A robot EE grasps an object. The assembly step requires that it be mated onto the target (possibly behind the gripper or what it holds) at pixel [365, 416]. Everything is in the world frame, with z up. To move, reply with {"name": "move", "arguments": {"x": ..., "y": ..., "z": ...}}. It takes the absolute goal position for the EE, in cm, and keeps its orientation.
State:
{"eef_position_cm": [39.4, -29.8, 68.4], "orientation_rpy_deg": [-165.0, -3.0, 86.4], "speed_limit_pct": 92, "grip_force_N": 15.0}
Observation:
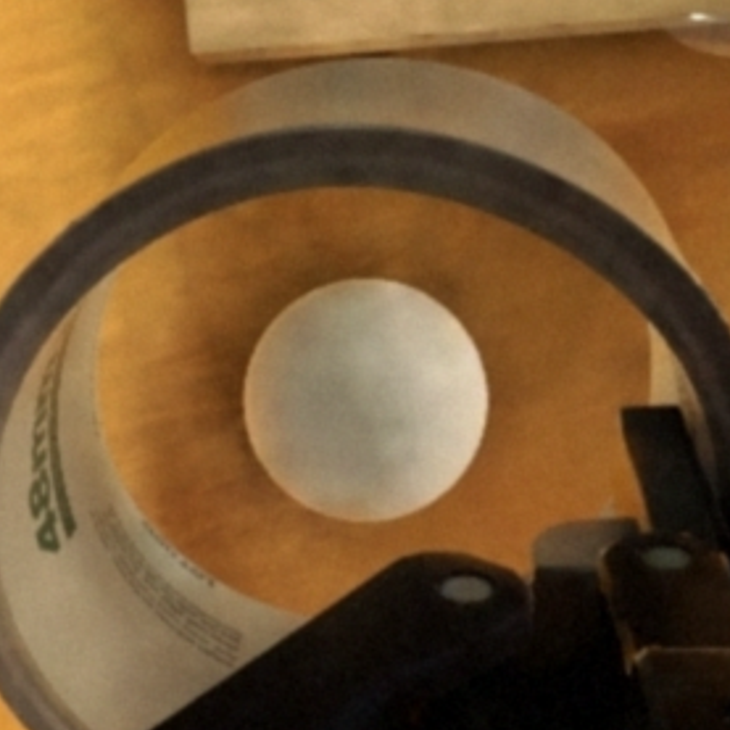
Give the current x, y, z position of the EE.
[39.4, -29.8, 68.4]
